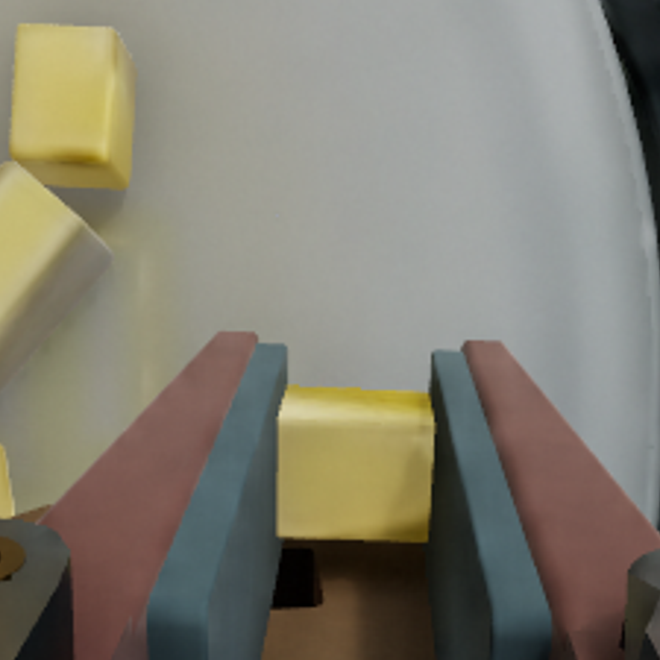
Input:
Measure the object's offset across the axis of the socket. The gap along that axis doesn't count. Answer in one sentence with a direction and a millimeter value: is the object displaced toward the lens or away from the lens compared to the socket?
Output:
It is displaced 2 mm away from the lens.
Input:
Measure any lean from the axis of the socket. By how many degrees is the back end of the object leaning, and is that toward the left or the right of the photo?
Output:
4.6°, toward the right.
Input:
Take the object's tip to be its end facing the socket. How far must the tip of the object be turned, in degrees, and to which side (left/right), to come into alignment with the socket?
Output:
4.6 degrees, right
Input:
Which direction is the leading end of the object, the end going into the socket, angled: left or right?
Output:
left
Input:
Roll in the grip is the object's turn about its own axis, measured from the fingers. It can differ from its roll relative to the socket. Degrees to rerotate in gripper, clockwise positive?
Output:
+6.7°
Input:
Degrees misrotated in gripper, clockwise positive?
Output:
-6.7°
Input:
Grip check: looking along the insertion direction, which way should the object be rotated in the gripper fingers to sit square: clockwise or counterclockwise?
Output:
Clockwise
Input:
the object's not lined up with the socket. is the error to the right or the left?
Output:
to the right
